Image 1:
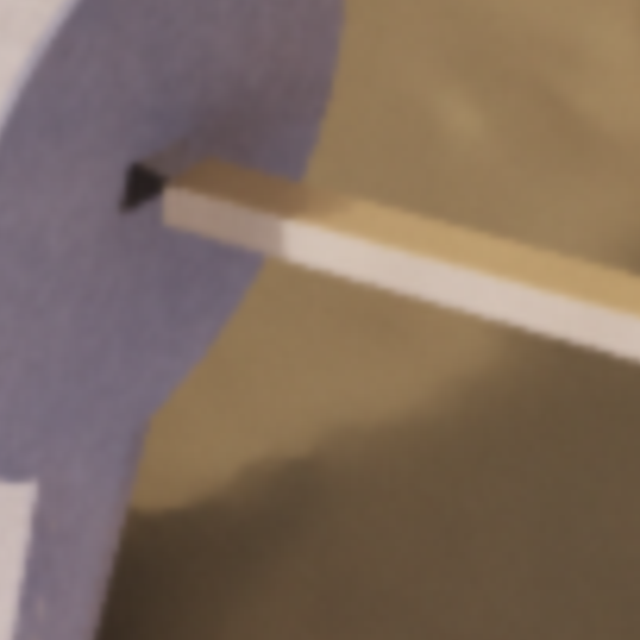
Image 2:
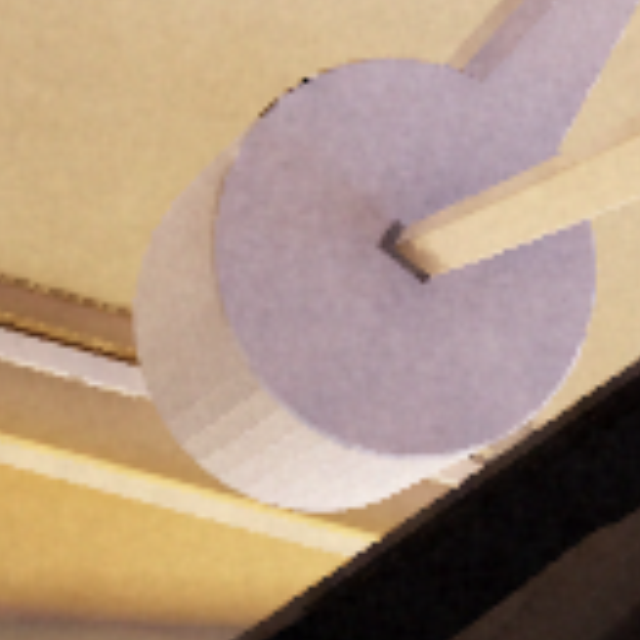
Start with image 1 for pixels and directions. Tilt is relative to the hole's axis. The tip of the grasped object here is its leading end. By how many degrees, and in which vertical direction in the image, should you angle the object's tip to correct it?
10° up
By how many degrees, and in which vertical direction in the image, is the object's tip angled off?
10° down
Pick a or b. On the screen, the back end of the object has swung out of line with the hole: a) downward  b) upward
b
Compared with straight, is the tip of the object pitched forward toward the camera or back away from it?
The tip is pitched back away from the camera.
